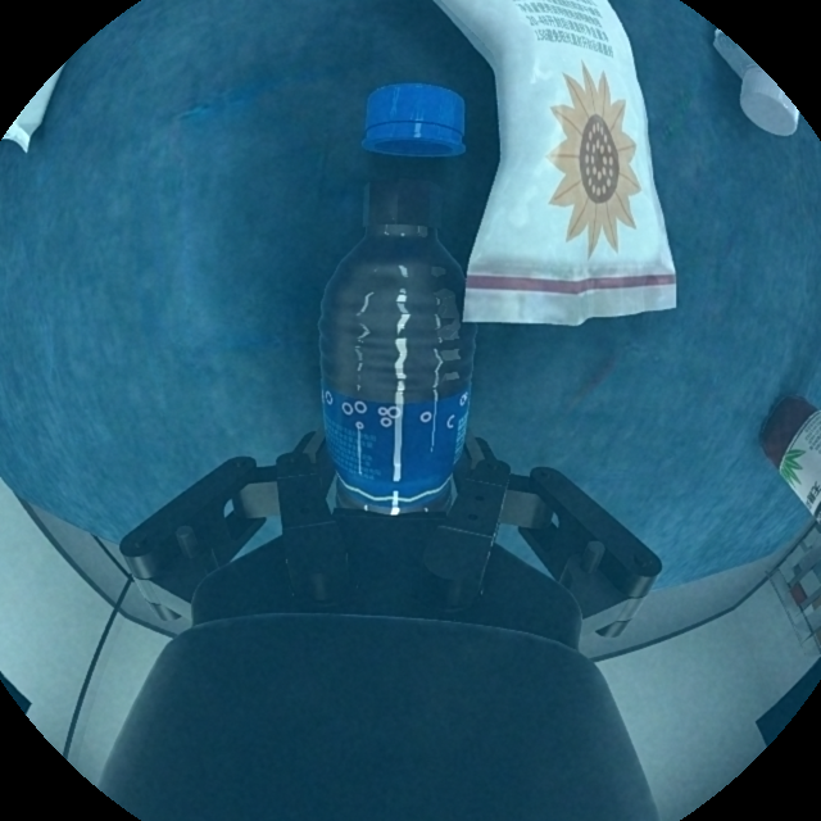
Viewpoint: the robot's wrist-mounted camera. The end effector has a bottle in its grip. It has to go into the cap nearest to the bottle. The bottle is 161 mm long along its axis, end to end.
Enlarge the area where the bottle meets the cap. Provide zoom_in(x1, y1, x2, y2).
zoom_in(250, 50, 570, 370)
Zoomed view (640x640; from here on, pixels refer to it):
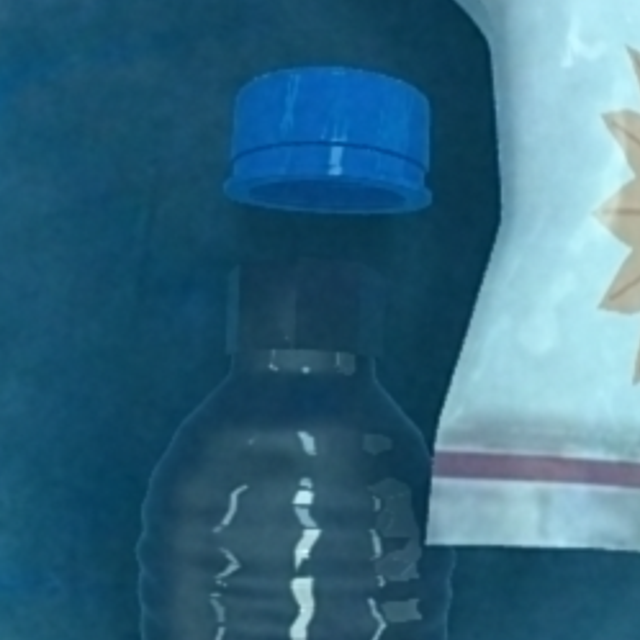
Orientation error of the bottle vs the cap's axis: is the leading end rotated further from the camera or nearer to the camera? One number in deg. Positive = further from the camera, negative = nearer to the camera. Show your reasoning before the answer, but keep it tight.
If it were straight, the bottle would be seen about 85° from end-on
It's seen about 78° from end-on
Its back end leans 85 - 78 = 7° nearer to the camera, so its leading end points further from the camera
So: 7
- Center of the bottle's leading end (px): (306, 273)
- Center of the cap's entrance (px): (327, 196)
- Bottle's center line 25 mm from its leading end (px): (300, 415)
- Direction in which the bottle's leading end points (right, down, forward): [0.04, -0.90, -0.44]
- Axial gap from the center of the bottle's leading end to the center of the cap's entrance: 13.2 mm
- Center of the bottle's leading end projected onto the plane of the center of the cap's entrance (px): (310, 200)
